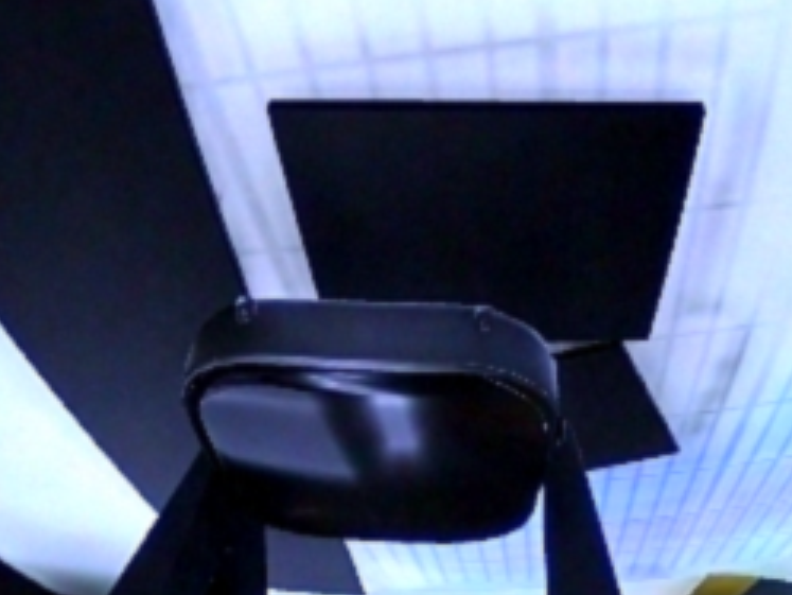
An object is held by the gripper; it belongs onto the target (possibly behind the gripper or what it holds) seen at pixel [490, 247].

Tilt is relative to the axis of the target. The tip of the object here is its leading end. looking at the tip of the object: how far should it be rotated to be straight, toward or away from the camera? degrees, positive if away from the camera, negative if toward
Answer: -3°
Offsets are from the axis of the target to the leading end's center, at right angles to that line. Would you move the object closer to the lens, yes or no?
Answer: Yes
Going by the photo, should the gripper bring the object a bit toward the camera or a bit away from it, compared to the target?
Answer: A bit toward the camera, 3.5 mm.
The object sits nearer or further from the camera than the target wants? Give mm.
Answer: Further, 3.5 mm.
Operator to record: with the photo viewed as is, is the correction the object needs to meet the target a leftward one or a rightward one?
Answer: Rightward
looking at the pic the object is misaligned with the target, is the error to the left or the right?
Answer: to the left
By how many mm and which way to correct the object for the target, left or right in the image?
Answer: 13.7 mm right
